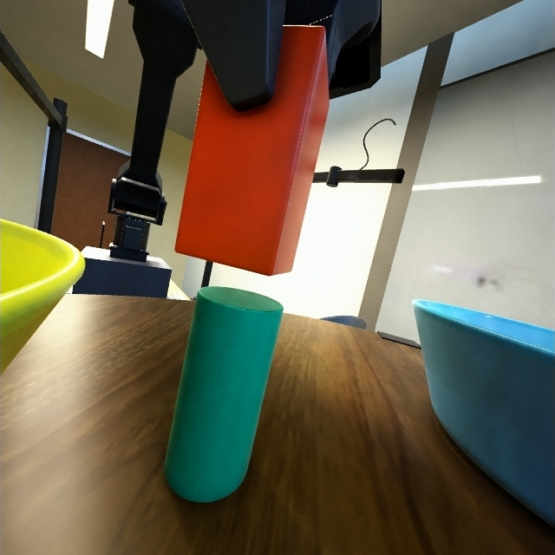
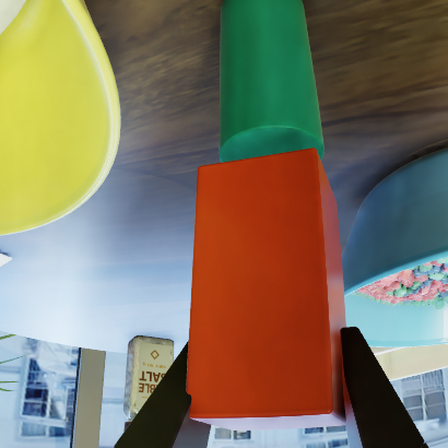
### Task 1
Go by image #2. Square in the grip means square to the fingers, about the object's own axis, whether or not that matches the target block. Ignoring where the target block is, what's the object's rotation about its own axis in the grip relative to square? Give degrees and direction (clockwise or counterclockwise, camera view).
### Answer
9.7° counterclockwise

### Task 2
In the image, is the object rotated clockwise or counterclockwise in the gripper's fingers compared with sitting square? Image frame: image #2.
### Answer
counterclockwise

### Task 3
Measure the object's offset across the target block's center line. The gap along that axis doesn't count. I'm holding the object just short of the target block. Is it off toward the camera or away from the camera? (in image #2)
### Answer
It's off toward the camera.

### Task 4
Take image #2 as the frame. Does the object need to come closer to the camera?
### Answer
No.
